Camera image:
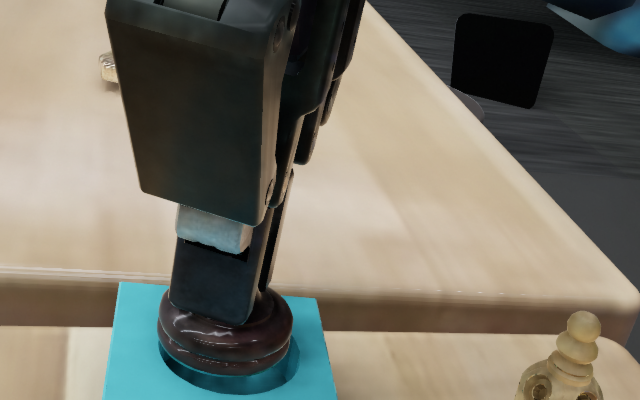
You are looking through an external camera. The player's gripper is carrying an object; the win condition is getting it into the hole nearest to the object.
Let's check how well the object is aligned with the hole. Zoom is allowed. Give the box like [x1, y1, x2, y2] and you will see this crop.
[80, 90, 390, 400]
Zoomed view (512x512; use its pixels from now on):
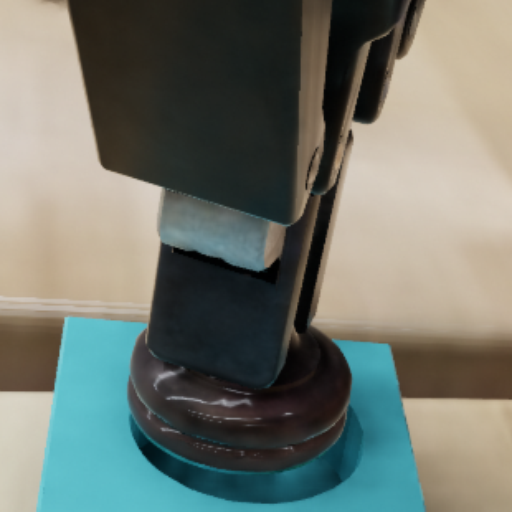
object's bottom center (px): (236,409)
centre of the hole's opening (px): (248,425)
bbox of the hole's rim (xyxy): [129, 359, 363, 503]
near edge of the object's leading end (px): (224,478)
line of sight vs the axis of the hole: 53°
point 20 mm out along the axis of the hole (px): (265,326)
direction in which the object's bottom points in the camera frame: [-0.19, 0.88, 0.43]
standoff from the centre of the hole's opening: 2.4 mm
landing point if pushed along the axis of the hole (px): (234,421)
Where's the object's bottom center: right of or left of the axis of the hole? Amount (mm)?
left, 2.4 mm
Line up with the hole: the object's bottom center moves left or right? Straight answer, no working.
right
